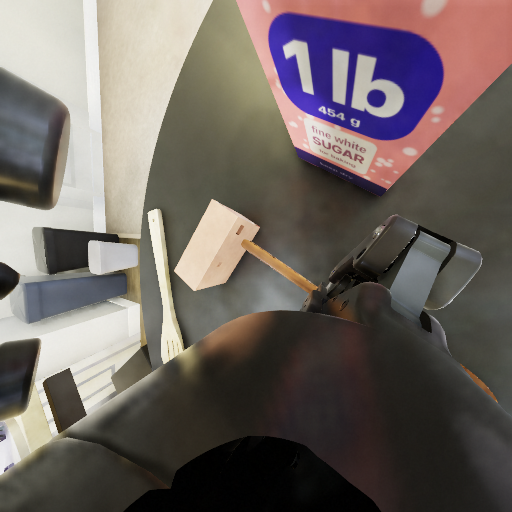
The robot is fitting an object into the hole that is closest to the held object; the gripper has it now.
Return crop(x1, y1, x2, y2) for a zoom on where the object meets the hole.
crop(220, 200, 320, 300)
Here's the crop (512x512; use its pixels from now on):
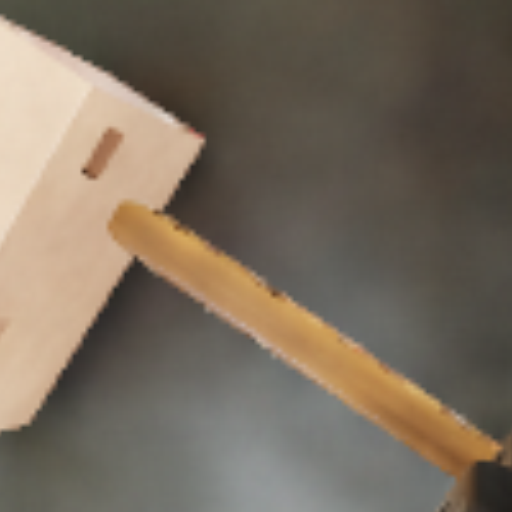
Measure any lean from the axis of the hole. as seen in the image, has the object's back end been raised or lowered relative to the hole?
it's been raised.
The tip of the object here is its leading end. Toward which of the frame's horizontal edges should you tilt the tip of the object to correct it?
Toward the top edge
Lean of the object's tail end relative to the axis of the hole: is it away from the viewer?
yes
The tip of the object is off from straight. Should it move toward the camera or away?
away
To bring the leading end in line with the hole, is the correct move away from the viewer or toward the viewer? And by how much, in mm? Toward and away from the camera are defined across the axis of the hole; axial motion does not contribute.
Can't tell exactly from this view: probably between 11 mm toward and 1 mm toward. I'd look again from closer, or from another side.
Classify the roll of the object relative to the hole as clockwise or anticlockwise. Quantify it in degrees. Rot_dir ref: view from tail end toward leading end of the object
Unclear from this view: probably between 6 deg clockwise and 42 deg anticlockwise. I'd look again from closer, or from another side.
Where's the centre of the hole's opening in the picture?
(102, 153)
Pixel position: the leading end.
(118, 213)
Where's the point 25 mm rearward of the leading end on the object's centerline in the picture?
(214, 279)
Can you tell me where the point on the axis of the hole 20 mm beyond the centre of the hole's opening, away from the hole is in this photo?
(175, 205)
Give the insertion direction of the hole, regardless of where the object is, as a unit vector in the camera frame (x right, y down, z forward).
[-0.76, -0.57, 0.31]
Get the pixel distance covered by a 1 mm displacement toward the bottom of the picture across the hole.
4.8
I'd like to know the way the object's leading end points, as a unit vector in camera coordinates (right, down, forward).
[-0.79, -0.56, 0.25]
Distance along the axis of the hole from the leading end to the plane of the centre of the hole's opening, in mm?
10 mm
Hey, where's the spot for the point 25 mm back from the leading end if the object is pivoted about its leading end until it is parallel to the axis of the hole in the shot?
(210, 281)
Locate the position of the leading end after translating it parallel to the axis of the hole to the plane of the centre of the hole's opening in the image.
(84, 188)
